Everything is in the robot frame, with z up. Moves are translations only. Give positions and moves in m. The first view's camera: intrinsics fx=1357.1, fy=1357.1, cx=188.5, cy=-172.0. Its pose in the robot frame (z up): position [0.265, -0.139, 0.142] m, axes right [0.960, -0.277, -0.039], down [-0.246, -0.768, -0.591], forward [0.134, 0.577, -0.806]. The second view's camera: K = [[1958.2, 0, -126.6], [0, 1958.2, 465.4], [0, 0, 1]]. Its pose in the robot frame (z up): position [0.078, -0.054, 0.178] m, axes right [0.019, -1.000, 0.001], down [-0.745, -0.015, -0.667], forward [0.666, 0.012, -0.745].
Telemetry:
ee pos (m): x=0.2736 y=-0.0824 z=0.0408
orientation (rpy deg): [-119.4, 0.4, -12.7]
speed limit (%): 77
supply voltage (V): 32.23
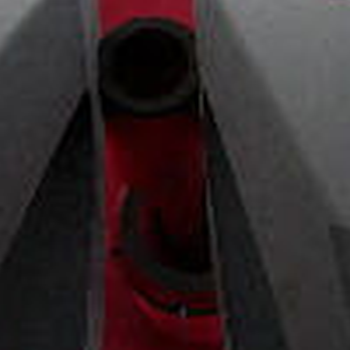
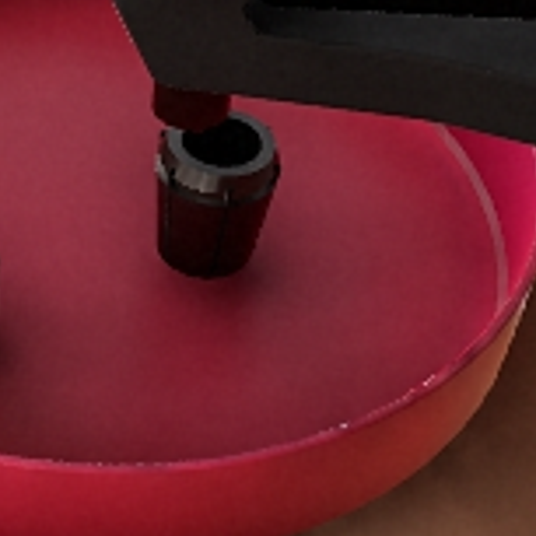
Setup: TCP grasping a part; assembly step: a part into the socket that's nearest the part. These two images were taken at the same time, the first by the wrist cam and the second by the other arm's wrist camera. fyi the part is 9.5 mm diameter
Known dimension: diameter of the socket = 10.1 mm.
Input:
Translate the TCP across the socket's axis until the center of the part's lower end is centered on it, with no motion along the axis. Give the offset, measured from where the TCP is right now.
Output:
x=0.0016 y=-0.0048 z=0.0000
